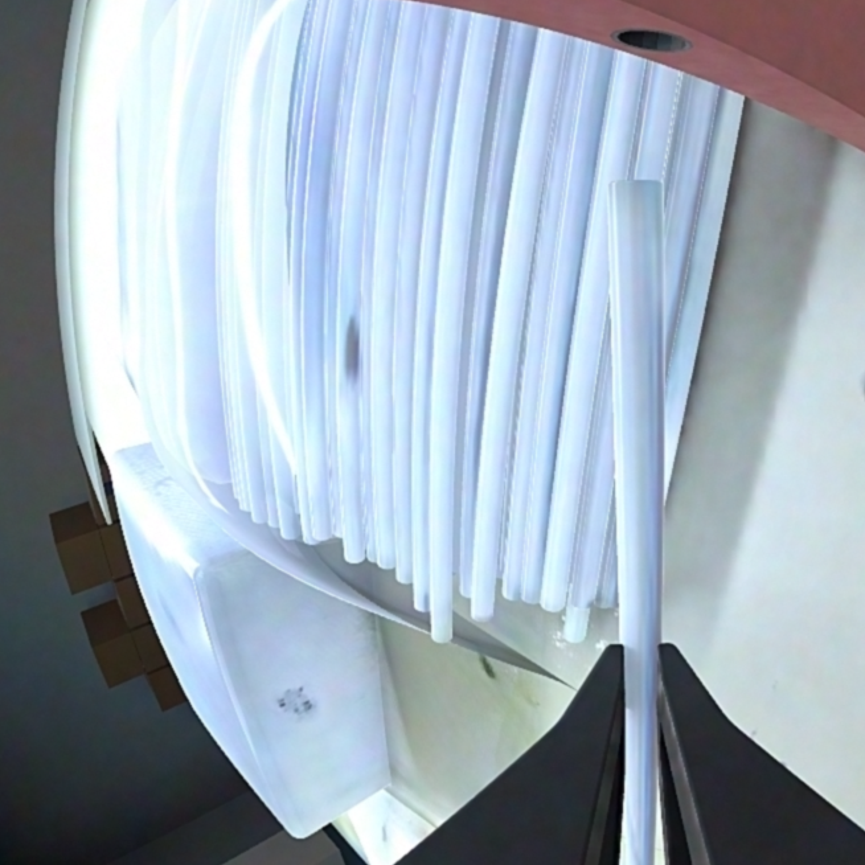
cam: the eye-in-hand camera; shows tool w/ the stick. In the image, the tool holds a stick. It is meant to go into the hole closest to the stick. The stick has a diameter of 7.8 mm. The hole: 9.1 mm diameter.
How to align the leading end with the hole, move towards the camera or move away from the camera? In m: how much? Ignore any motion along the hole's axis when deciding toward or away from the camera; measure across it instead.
Towards, 0.0044 m

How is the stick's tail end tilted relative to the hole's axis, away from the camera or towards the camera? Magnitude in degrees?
Away, 1°

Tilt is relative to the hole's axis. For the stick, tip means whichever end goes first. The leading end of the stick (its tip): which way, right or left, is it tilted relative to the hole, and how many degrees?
Left, 8°

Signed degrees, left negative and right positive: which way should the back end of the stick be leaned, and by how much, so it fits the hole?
-8°

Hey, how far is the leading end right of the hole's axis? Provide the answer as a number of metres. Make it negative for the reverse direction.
+0.0004

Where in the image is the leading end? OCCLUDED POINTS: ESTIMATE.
(635, 181)

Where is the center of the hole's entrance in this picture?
(651, 40)

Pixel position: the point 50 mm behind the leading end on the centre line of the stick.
(640, 505)

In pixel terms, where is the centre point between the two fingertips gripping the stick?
(640, 668)

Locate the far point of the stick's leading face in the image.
(635, 182)

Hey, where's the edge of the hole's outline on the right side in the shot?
(686, 45)

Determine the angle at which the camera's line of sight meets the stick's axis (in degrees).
87°

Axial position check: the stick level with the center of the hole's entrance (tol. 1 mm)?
No

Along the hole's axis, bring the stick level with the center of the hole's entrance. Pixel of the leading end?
(653, 49)
